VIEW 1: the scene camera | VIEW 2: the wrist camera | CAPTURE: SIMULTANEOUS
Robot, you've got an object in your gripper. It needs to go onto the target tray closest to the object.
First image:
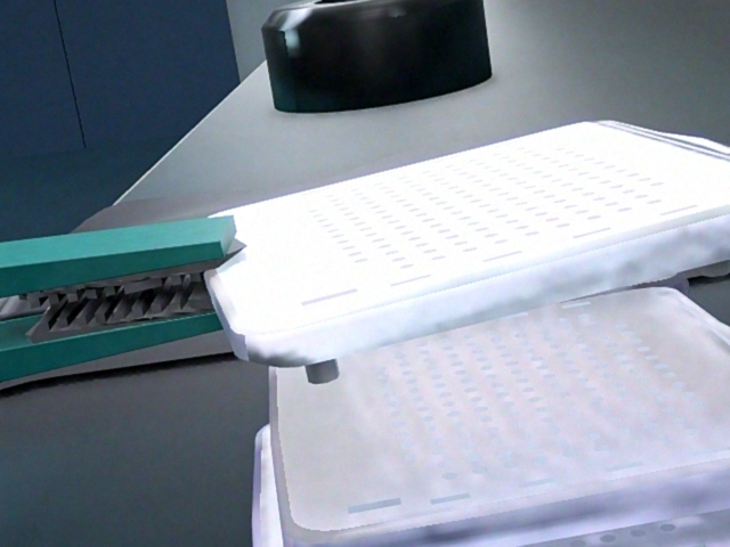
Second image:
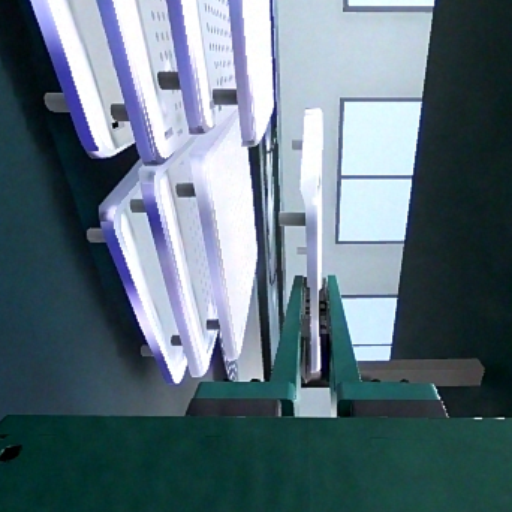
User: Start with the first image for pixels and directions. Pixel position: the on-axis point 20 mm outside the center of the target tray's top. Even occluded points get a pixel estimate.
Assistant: [511, 308]
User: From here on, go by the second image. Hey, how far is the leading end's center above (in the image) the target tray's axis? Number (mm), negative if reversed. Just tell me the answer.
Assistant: -7
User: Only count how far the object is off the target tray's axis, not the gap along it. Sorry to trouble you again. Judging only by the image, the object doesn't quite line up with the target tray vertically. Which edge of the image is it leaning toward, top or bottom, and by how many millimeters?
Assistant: Bottom, 7 mm
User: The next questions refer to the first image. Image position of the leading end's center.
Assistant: [468, 278]
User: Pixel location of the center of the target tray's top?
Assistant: [521, 388]
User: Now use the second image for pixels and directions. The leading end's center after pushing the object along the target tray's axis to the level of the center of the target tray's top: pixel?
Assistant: [240, 239]
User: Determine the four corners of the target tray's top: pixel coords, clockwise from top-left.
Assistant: [244, 106], [258, 258], [238, 368], [205, 160]
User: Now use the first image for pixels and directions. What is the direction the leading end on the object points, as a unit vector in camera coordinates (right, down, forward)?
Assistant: [0.21, 0.94, 0.26]
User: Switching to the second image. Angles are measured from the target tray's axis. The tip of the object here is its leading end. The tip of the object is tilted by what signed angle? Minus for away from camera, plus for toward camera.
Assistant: -3°
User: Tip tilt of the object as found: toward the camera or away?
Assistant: As found, the tip is tilted 3° away from the camera.
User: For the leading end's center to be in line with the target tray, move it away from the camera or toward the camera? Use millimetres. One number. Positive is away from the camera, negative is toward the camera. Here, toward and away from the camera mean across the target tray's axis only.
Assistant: 7
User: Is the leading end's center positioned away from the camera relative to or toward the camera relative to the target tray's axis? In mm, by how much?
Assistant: toward, 7 mm
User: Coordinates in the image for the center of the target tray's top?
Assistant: [241, 227]
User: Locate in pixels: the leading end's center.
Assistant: [290, 239]
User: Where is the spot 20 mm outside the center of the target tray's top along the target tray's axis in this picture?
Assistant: [274, 227]
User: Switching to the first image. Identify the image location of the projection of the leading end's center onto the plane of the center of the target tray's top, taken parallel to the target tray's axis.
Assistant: [484, 399]
